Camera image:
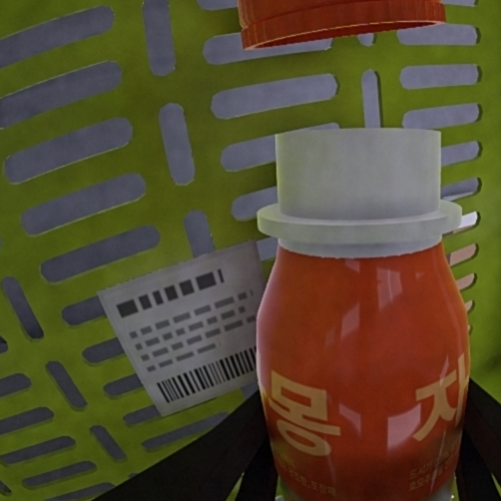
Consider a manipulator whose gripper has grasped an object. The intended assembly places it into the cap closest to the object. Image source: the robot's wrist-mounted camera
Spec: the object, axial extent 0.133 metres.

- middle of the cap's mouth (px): (344, 32)
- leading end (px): (357, 132)
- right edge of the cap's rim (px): (435, 24)
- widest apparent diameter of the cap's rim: 184 px
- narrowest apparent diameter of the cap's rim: 11 px
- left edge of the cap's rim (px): (254, 48)
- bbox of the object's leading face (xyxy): [275, 127, 440, 136]
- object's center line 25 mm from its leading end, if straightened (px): (372, 238)
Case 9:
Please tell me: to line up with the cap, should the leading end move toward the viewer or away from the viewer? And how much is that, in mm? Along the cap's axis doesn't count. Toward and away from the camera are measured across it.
Hard to tell from this view: somewhere between 8.0 mm toward and 9.0 mm away. A closer look or another angle would help.
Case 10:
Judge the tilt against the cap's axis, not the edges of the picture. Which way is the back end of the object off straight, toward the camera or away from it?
Toward the camera, by 14°.
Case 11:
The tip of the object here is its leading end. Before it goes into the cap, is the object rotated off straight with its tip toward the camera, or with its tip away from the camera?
It's rotated with its tip away from the camera.
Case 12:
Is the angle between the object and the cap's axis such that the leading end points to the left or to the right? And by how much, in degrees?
7° right
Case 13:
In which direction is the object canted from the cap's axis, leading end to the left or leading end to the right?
right
